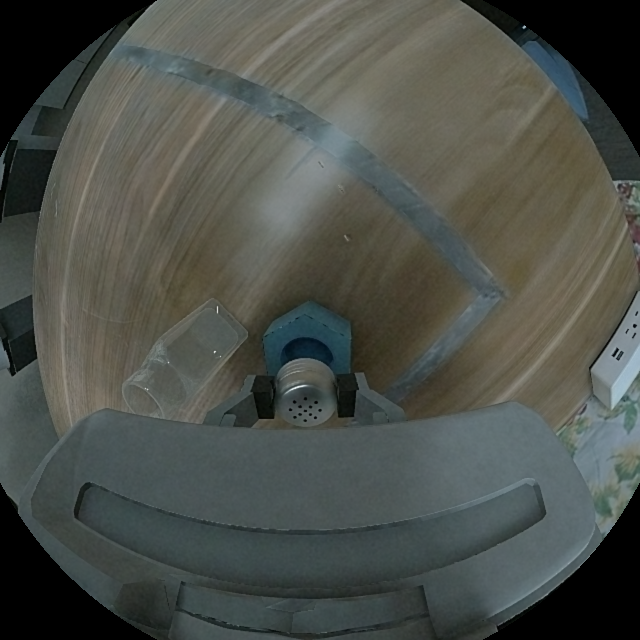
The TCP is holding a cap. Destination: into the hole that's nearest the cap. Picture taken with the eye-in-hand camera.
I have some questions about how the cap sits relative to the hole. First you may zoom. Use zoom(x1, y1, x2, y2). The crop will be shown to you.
zoom(240, 300, 360, 420)
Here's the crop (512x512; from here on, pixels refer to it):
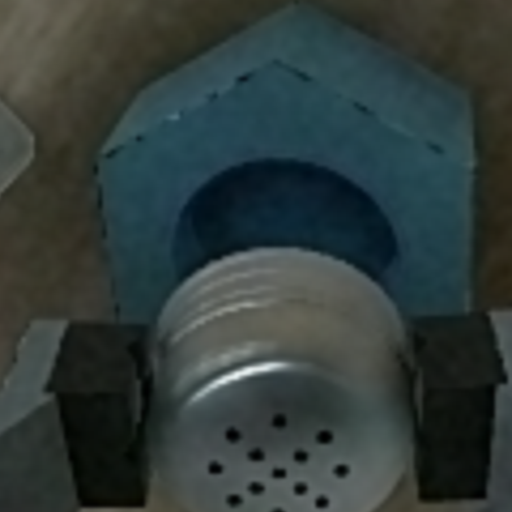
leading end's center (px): (280, 357)
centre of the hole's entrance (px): (284, 262)
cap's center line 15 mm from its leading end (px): (279, 431)
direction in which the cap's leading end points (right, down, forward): [-0.04, -0.36, 0.93]
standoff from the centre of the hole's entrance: 21.6 mm
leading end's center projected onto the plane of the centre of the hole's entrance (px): (299, 270)
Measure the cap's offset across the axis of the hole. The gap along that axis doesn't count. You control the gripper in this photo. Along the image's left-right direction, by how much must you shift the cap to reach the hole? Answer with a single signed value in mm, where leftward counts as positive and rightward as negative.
+2.3 mm
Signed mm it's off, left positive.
-2.3 mm
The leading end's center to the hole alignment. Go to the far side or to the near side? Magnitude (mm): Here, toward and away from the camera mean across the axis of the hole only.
0.7 mm to the near side
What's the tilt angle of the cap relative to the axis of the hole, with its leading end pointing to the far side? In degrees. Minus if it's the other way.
2
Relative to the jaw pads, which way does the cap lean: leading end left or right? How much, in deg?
0 degrees
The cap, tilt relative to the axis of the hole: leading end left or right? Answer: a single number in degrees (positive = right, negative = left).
-7
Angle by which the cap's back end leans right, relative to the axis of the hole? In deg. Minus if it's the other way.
7
